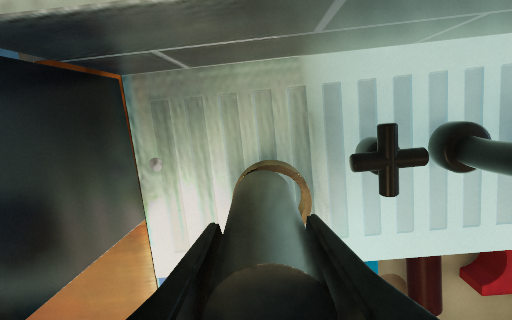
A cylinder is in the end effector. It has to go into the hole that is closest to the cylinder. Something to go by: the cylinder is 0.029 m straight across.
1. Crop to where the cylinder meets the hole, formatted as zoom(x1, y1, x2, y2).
zoom(150, 60, 410, 320)
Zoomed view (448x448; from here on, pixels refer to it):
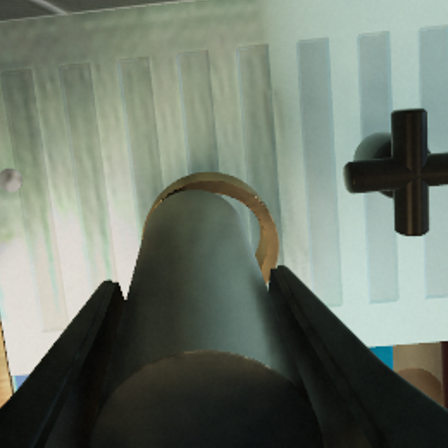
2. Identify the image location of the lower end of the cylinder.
[194, 238]
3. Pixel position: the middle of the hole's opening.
[210, 248]
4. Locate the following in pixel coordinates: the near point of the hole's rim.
[207, 193]
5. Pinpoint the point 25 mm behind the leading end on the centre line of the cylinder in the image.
[196, 270]
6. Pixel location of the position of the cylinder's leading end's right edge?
[244, 235]
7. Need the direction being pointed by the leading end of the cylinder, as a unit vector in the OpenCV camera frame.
[0.01, -0.18, 0.98]
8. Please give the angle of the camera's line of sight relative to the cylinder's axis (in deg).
18
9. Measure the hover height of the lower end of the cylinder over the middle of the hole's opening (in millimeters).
1.9
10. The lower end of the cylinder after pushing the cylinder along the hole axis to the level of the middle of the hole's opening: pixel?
[194, 236]
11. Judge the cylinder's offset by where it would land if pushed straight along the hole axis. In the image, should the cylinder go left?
No
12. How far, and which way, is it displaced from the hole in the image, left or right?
4.3 mm left
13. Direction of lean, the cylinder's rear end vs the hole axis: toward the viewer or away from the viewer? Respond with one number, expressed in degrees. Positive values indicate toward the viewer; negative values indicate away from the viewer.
-1
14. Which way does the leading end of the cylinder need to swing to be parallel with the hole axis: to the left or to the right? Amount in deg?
1° right
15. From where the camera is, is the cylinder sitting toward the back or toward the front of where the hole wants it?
front
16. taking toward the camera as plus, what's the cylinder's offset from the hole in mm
+3.7 mm
